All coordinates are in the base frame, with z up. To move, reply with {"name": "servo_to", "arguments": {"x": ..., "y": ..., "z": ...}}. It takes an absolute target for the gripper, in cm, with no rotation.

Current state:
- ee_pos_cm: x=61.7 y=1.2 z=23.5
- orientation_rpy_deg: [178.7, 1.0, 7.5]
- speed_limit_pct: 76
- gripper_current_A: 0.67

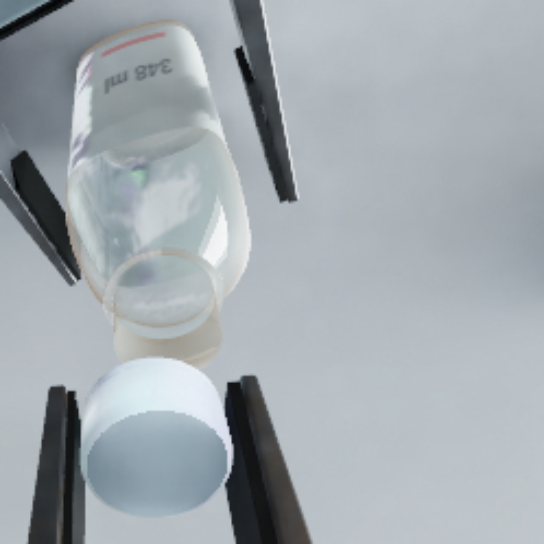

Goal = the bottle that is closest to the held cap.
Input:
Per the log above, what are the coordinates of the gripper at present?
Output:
x=61.7 y=1.2 z=23.5
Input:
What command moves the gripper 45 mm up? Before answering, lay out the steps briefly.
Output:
Now at x=61.7 y=1.2 z=23.5
Move by x=0.0 y=0.0 z=4.5
x: 61.7 + 0.0 = 61.7
y: 1.2 + 0.0 = 1.2
z: 23.5 + 4.5 = 28.0
So: {"name": "servo_to", "arguments": {"x": 61.7, "y": 1.2, "z": 28.0}}
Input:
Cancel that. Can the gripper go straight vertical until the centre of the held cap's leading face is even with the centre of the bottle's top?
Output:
{"name": "servo_to", "arguments": {"x": 61.7, "y": 1.2, "z": 20.6}}
